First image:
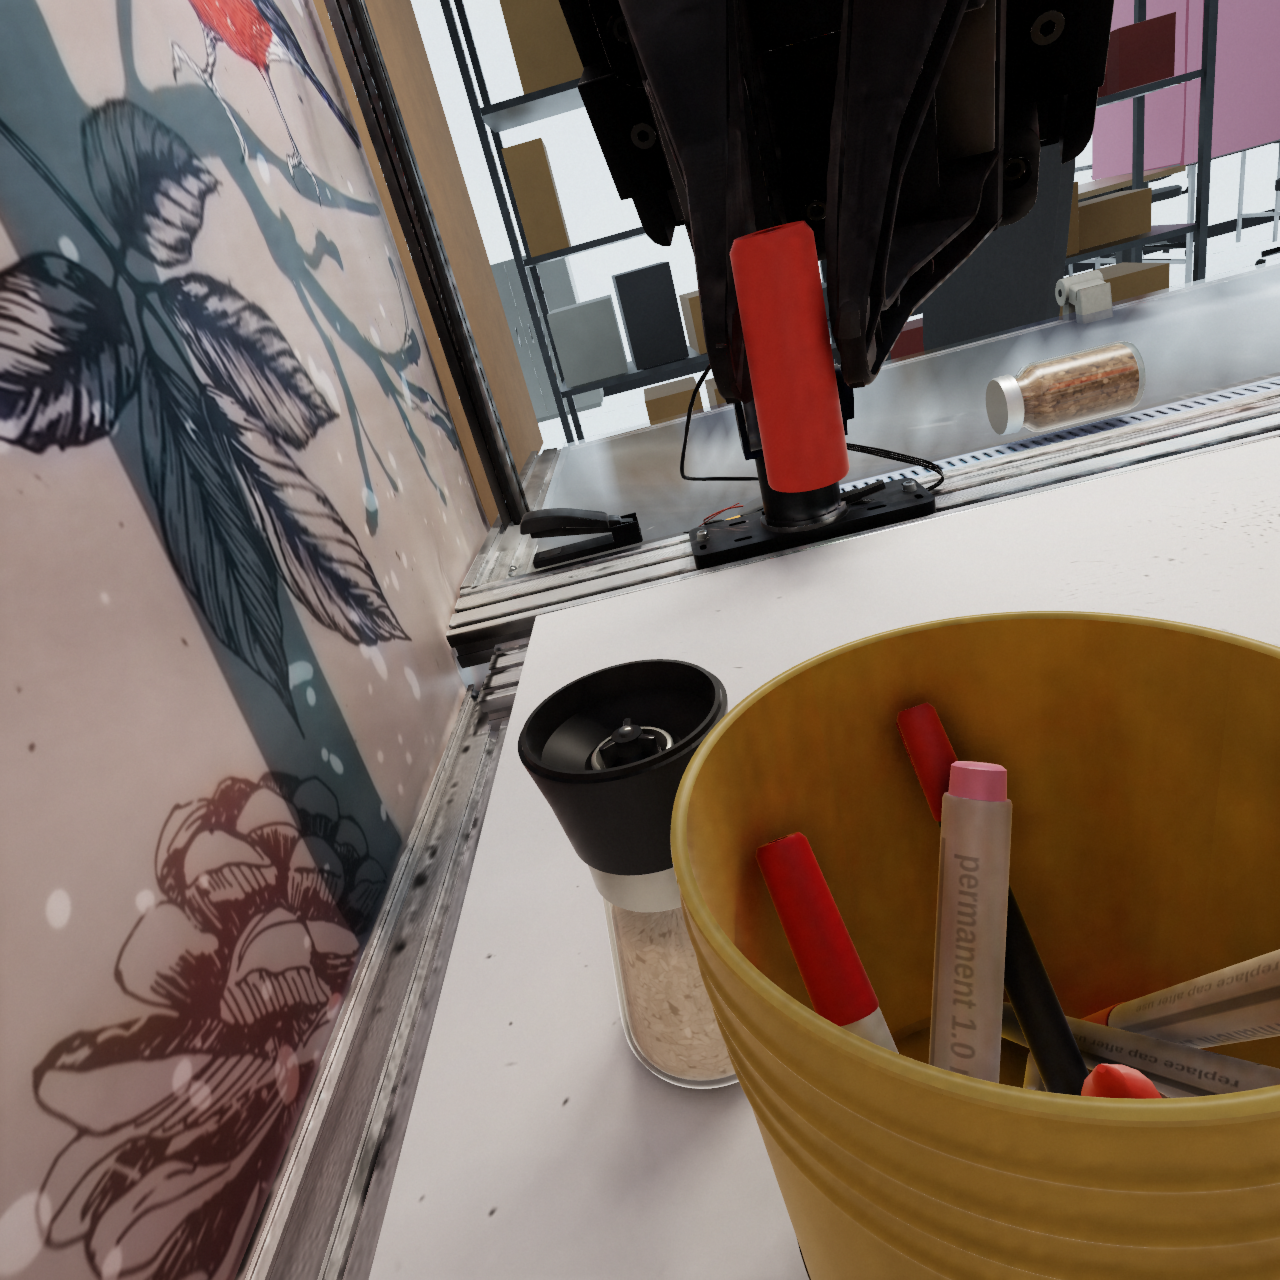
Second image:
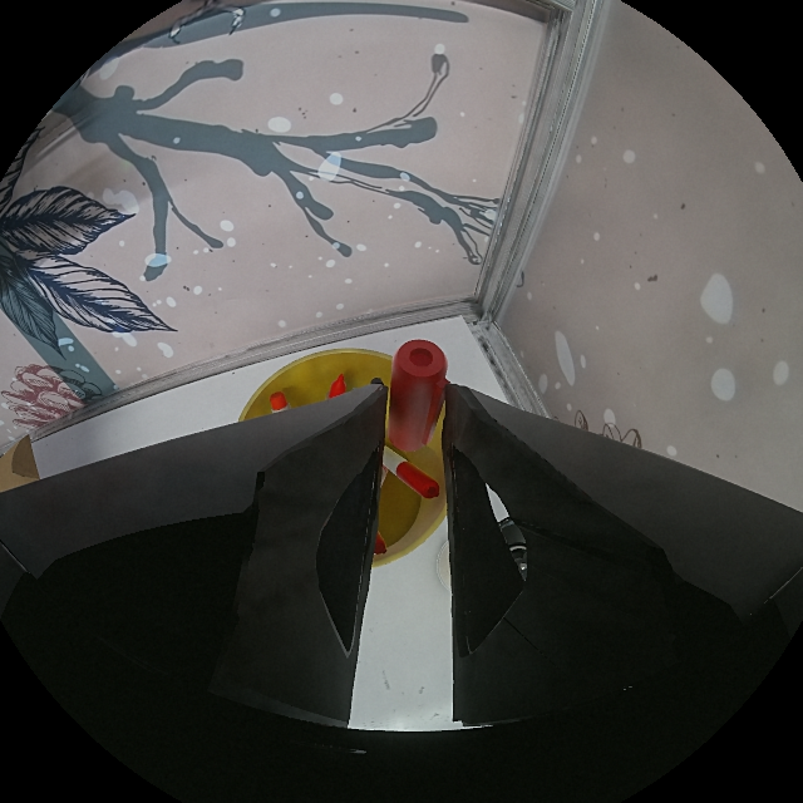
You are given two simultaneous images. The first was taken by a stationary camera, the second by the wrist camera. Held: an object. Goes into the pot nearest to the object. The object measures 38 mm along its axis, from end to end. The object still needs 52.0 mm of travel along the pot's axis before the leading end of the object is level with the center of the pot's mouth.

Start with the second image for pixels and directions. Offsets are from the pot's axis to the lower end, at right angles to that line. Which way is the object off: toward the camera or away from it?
Toward the camera, 17 mm.
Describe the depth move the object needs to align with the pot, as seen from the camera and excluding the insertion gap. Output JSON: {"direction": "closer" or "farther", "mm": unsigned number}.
{"direction": "farther", "mm": 17}
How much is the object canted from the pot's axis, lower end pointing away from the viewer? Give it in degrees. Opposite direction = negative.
-3
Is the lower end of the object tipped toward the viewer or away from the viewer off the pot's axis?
toward
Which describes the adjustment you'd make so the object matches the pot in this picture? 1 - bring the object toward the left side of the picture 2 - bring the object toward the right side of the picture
1
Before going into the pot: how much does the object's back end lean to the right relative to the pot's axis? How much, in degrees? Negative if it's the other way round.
0
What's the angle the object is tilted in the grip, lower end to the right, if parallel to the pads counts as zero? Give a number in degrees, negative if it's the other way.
-3
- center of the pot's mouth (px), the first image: (1015, 772)
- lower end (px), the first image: (808, 477)
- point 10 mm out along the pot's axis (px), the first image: (1012, 722)
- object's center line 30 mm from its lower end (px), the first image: (778, 288)
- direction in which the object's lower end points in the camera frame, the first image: [0.25, 0.85, 0.46]
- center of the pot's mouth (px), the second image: (341, 446)
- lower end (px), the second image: (408, 432)
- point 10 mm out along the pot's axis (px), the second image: (339, 438)
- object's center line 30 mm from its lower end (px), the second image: (417, 378)
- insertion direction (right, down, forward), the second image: [-0.06, 0.47, 0.88]
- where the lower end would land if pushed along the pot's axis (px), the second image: (399, 473)
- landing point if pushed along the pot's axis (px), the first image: (850, 733)
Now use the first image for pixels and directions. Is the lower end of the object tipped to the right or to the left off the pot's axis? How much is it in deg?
0 degrees
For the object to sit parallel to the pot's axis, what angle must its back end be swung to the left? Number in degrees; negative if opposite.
0
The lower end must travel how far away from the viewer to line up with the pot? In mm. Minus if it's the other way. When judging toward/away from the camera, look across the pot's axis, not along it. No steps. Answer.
-15
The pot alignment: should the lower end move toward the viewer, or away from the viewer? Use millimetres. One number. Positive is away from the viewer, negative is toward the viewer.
-15
